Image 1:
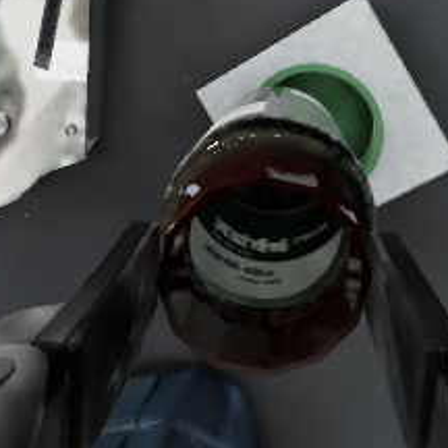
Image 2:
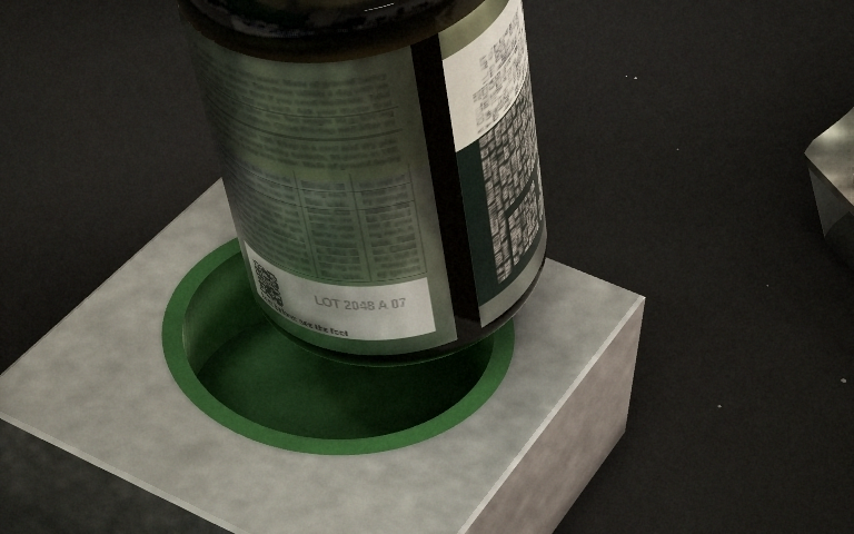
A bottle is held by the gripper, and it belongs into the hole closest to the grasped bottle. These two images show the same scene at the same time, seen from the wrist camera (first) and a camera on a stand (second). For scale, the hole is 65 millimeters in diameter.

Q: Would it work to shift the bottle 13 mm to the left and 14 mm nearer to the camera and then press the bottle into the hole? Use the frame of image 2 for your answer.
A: Not yet. Swing the bottle's rear end 9 degrees to the right and 4 degrees further from the camera, pivoting on its leading end. Then make that move, and push it straight in.
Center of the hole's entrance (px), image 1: (312, 133)
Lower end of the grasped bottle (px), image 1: (277, 146)
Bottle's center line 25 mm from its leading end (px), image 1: (276, 160)
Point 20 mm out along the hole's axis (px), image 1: (308, 142)
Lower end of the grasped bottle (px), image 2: (400, 266)
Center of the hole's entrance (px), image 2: (339, 327)
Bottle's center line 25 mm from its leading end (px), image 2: (384, 179)
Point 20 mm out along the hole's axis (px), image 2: (339, 254)
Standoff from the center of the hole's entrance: 5 mm
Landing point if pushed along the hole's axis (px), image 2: (399, 285)
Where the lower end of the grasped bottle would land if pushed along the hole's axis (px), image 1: (279, 143)
